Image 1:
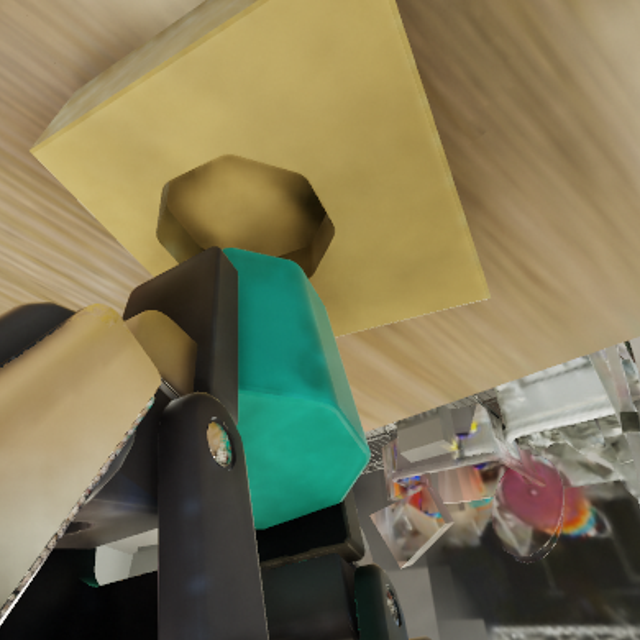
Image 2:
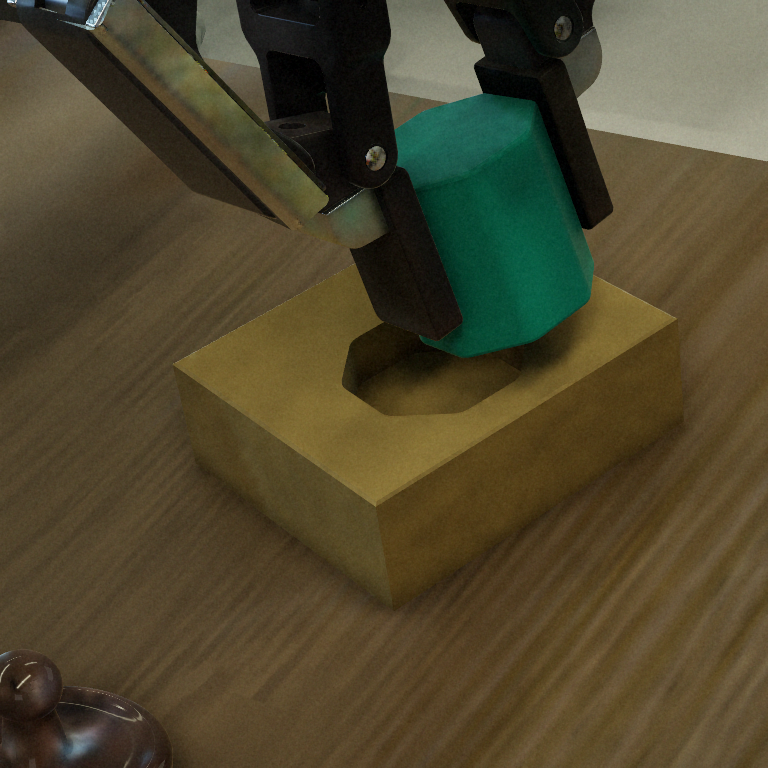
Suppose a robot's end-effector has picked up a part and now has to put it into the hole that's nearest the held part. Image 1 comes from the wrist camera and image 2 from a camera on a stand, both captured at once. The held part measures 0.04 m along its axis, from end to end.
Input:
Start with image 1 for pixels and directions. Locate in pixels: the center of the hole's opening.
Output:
[242, 234]
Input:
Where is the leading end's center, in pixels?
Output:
[241, 317]
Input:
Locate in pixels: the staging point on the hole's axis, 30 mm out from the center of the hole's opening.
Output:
[227, 343]
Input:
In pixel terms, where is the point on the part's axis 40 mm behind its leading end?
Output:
[248, 472]
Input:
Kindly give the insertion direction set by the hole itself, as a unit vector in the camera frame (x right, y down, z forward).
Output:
[0.11, -0.72, 0.68]
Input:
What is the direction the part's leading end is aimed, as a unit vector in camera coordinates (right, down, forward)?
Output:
[-0.01, -0.57, 0.82]
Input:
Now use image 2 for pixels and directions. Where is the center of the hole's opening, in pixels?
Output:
[433, 358]
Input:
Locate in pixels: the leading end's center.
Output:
[508, 303]
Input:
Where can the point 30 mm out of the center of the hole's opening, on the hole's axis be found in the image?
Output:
[416, 240]
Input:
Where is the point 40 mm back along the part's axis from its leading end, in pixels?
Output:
[446, 139]
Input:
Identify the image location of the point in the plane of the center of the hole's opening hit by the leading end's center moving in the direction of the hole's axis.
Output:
[513, 342]
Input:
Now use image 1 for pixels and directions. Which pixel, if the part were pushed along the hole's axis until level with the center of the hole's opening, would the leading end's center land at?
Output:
[245, 286]
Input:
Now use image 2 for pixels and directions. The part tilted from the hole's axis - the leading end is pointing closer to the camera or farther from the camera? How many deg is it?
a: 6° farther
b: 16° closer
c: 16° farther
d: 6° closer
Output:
d
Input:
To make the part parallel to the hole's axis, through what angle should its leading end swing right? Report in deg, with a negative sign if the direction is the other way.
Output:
-12
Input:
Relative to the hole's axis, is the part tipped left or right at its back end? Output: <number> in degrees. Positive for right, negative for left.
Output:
-12
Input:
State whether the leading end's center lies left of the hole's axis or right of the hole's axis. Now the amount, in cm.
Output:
right, 1.72 cm
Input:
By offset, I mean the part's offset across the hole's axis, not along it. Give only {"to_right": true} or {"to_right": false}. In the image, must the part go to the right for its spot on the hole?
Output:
{"to_right": false}
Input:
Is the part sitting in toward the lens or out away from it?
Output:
out
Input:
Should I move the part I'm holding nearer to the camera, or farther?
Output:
I should move it nearer.
